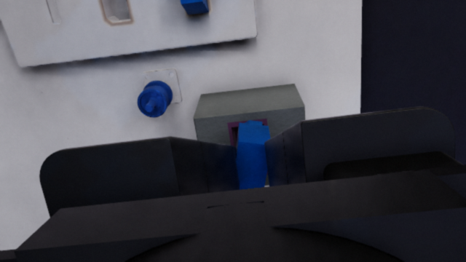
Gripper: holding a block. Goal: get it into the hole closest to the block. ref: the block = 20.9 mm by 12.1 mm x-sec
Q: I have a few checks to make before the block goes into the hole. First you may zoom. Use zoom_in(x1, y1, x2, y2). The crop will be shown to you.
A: zoom_in(180, 80, 320, 220)
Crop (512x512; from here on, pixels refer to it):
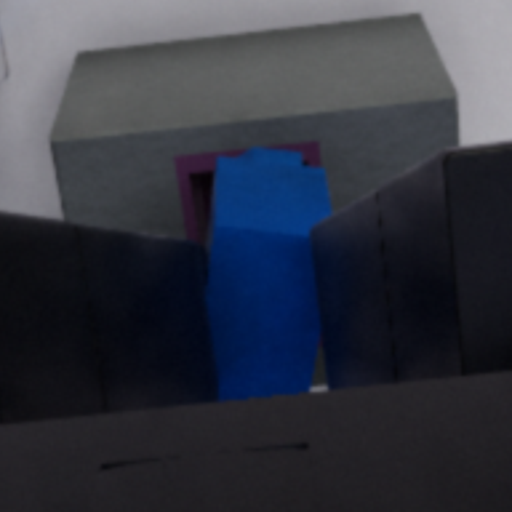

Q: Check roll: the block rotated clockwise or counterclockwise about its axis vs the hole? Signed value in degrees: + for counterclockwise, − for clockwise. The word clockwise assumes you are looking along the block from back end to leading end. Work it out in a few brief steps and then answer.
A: Across its leading end, its midline runs from (225, 208) to (291, 216)
Matched to the hole, that would run from (225, 215) to (291, 209)
So it's rolled about 14° clockwise
=> -14

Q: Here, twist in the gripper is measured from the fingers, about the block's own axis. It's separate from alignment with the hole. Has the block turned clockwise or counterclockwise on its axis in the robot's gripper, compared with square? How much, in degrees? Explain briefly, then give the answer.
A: Across its leading end, its midline runs from (225, 208) to (291, 216)
Square in the fingers, that would run from (225, 216) to (291, 208)
So it's rolled about 15° clockwise
=> 15° clockwise

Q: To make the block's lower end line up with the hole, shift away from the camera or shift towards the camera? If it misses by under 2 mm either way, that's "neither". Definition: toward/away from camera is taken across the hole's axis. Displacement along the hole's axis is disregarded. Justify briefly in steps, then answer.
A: Leading end at (258, 212), hole at (259, 253)
Gap along the axis ≈ 2.9 mm
Pushed straight in, it lands at (257, 202)
Its miss has a component of 51.2 px towards the camera
Scale that way ≈ 7.44 px/mm
Offset = 51.2 / 7.44 = 6.9 mm
=> Away

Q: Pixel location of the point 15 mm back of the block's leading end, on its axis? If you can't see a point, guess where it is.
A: (260, 272)

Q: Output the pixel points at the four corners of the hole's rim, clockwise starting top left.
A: (189, 173), (309, 160), (325, 329), (212, 341)

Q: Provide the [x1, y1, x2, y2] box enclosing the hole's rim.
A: [189, 160, 325, 341]

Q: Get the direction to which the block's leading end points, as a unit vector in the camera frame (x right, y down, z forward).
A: [0.03, -0.41, 0.91]

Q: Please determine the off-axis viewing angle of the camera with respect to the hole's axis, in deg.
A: 27

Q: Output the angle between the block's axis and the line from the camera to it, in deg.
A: 26

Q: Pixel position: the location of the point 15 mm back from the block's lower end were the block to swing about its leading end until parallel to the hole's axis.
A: (261, 270)
